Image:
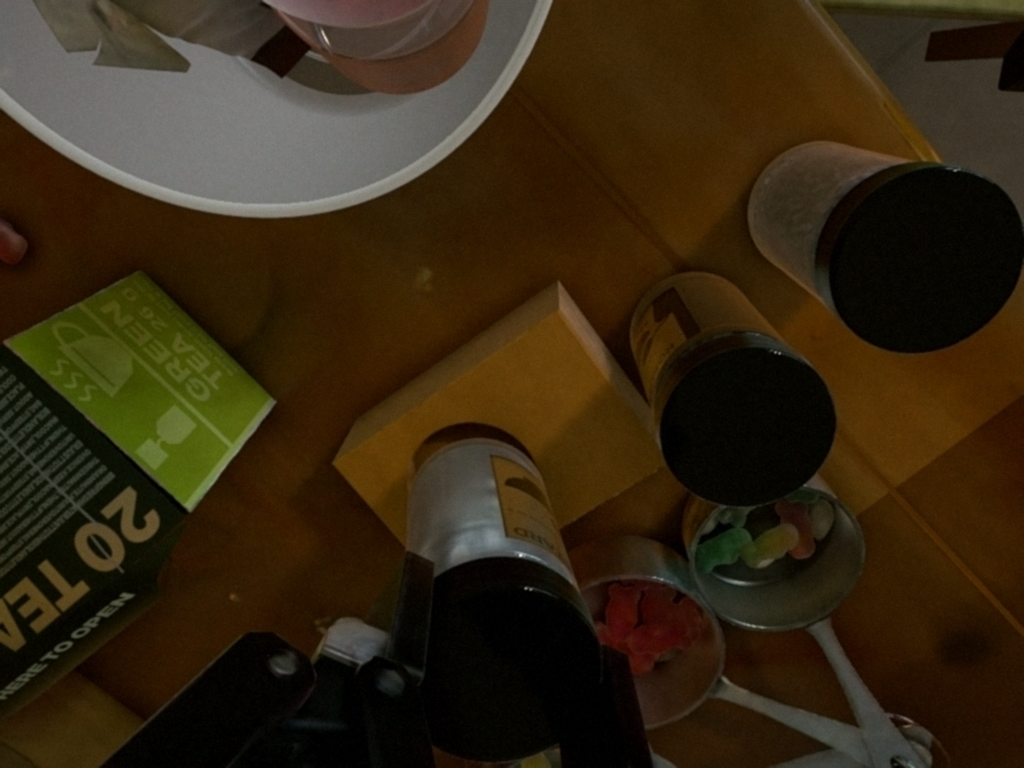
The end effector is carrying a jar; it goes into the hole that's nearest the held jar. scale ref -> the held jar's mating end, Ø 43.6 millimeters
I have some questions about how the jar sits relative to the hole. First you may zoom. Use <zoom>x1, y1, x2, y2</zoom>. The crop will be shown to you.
<zoom>280, 298, 750, 768</zoom>
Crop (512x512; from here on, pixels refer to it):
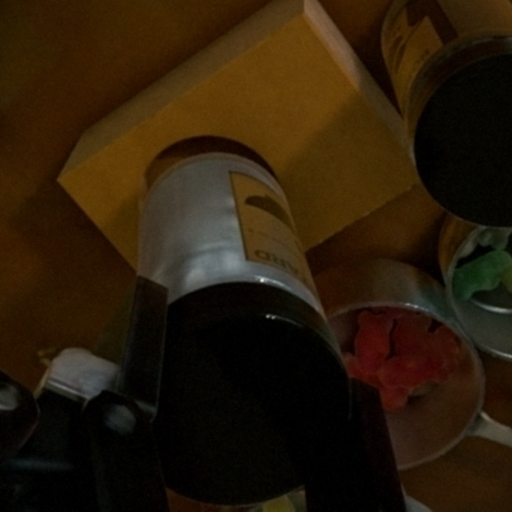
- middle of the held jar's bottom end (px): (214, 220)
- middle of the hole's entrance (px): (210, 201)
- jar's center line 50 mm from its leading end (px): (226, 309)
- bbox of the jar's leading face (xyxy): [140, 151, 286, 286]
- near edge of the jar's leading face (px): (225, 151)
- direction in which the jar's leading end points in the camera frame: [-0.10, -0.29, 0.95]
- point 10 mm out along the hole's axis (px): (207, 217)
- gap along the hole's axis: 15.7 mm
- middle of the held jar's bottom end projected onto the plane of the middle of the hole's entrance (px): (218, 195)
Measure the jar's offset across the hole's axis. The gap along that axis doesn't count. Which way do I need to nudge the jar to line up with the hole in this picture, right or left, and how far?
Left, 2.3 mm
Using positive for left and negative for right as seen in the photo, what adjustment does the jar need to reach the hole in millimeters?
+2.3 mm
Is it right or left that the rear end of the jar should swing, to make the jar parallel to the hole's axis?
left
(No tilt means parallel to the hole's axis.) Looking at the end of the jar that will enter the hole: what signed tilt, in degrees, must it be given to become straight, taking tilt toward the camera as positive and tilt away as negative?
5°
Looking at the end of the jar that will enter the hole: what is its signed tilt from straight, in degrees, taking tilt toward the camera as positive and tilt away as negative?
-5°
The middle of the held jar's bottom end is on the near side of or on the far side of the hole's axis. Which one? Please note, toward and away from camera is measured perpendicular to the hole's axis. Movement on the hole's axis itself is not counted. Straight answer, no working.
near side
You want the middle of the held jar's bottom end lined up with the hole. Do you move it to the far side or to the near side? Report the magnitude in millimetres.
far side, 2.6 mm
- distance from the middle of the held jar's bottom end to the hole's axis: 3.5 mm
